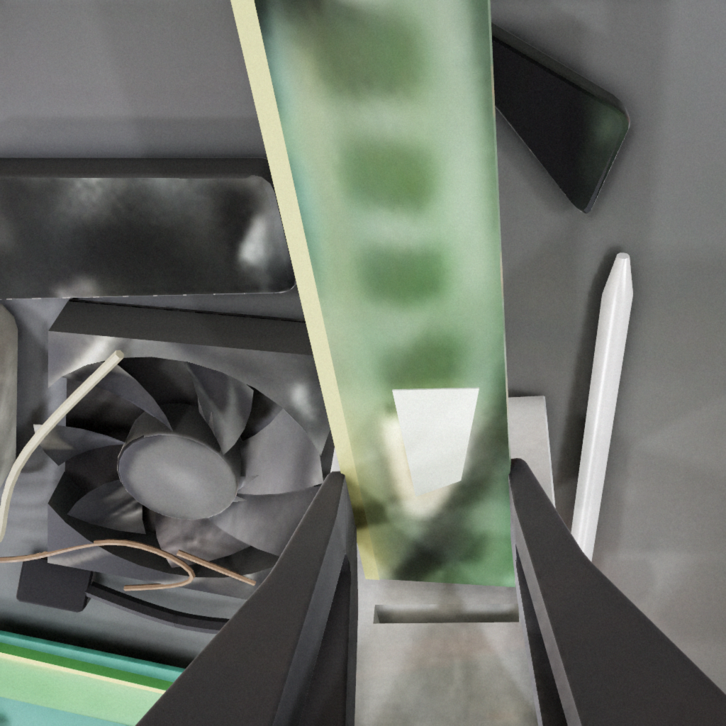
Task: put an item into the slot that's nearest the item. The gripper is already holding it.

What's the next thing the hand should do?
Twist the item 4 degrees anticlockwise, as seen from its rear end. Then slide it straight in.

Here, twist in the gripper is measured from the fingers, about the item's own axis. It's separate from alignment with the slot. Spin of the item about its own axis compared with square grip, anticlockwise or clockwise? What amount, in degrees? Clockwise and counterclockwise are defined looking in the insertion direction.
Clockwise, 8 degrees

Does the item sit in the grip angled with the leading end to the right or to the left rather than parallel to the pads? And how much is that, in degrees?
0 degrees
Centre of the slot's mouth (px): (445, 613)
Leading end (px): (440, 575)
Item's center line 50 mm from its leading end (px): (414, 392)
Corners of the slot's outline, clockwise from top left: (374, 604), (518, 603), (519, 623), (373, 623)
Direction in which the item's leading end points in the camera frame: [0.14, 0.76, 0.64]
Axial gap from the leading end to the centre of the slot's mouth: 0.0138 m
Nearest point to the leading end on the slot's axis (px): (438, 575)
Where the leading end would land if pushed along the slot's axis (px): (446, 613)
